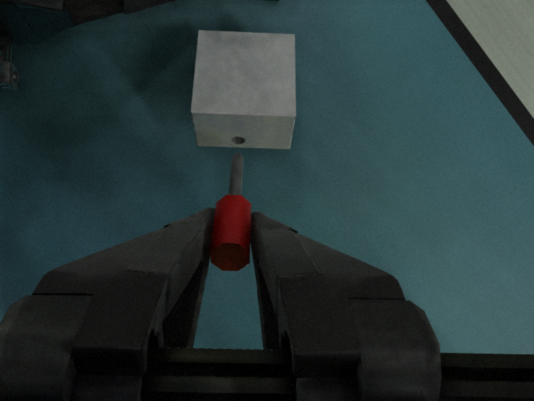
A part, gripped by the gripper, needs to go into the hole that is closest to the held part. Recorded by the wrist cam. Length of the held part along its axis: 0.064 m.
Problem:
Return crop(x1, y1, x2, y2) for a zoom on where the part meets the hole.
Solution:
crop(170, 80, 330, 240)
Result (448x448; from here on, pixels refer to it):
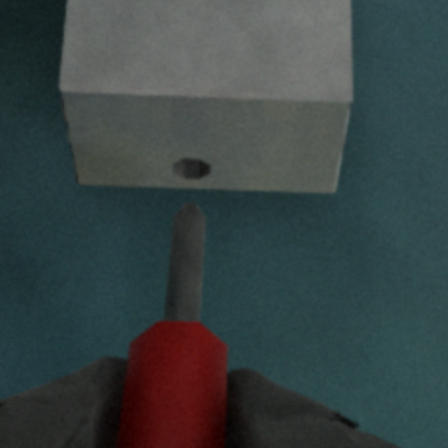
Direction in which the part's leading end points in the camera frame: [-0.01, -0.61, 0.79]
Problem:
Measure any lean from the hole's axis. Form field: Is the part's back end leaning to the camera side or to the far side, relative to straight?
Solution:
The back end leans 29° to the camera side.
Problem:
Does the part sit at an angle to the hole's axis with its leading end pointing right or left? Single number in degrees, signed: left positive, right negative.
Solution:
-1
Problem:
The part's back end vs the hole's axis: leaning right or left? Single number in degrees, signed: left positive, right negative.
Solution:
1
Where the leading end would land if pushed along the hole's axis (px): [193, 146]
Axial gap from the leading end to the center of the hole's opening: 11.4 mm
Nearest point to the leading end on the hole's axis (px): [188, 229]
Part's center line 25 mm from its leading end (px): [183, 301]
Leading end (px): [190, 208]
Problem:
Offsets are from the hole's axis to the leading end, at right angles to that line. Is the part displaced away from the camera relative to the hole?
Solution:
No
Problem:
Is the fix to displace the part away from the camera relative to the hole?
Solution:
Yes
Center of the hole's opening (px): [191, 168]
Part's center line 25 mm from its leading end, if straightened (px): [183, 354]
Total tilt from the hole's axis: 29°
